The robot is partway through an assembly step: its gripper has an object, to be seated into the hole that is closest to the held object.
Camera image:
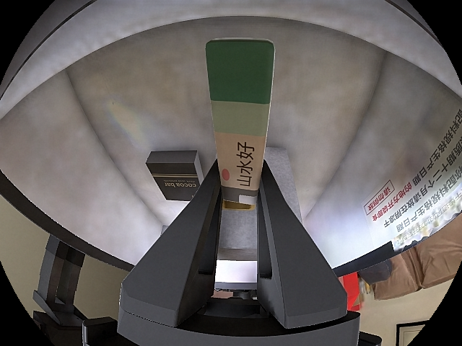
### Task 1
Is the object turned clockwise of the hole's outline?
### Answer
Yes.
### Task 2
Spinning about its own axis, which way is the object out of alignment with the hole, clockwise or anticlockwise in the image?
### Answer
It's out clockwise.
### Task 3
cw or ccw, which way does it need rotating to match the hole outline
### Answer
ccw
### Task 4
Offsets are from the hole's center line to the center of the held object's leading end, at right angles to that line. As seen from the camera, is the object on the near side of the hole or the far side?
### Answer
near
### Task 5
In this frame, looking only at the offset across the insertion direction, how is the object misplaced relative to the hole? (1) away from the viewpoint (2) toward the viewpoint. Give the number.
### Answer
2
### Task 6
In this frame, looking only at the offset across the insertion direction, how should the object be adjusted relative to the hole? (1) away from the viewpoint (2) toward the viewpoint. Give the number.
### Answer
1
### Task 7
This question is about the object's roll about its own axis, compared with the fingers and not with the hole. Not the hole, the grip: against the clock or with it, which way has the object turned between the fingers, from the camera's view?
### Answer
with
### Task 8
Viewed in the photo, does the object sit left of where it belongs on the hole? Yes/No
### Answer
No
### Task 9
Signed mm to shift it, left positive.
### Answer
1.8 mm
